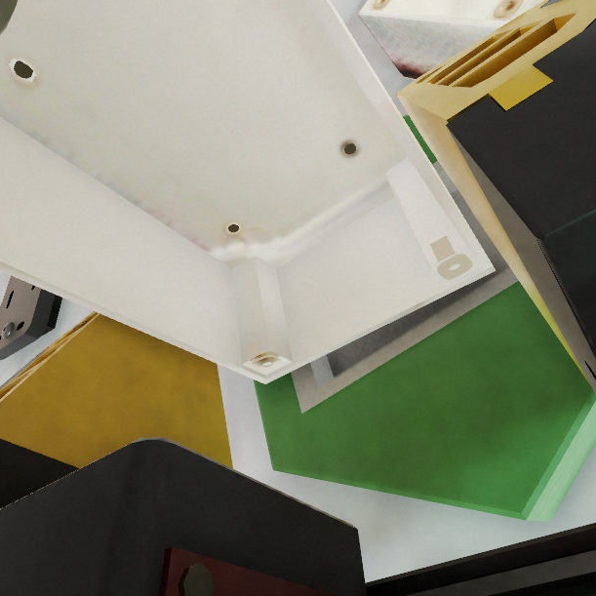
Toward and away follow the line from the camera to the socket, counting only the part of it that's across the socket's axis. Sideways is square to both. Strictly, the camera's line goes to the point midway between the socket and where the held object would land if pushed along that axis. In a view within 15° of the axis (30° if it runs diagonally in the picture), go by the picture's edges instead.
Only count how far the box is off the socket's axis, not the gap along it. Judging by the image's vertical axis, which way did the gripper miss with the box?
Down
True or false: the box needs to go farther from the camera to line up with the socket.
False
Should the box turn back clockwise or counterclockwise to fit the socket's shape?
counterclockwise
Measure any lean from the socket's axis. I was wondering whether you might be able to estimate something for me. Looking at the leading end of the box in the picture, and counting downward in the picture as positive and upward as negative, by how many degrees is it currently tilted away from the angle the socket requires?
+2.9°
